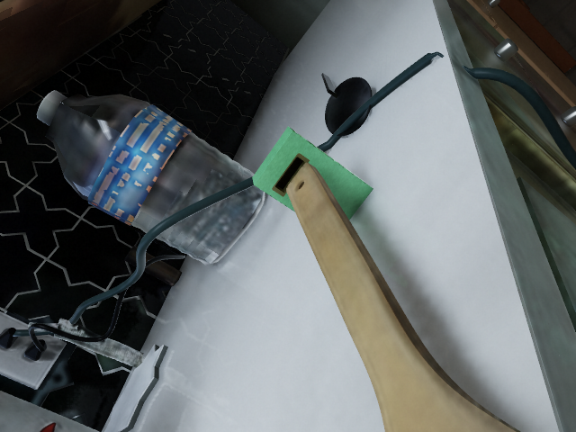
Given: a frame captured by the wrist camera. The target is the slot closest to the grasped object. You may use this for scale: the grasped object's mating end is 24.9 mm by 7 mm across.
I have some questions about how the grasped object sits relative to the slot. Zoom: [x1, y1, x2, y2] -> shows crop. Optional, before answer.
[260, 140, 360, 240]
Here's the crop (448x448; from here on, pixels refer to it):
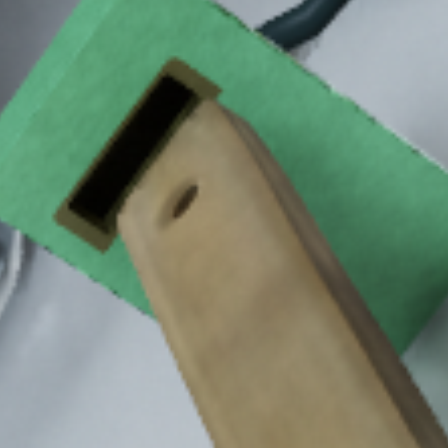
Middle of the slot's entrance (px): [136, 154]
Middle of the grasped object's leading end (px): [174, 163]
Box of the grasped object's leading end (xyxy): [121, 103, 233, 225]
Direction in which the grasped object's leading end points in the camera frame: [-0.15, -0.41, 0.90]
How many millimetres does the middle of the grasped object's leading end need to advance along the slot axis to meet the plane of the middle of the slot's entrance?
Can't tell exactly from nearly end-on: roughly 0 to 24 mm. A look from the side would help.
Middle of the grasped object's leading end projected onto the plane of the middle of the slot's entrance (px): [166, 151]
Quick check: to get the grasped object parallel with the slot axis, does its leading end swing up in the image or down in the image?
Down
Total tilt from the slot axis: 6°
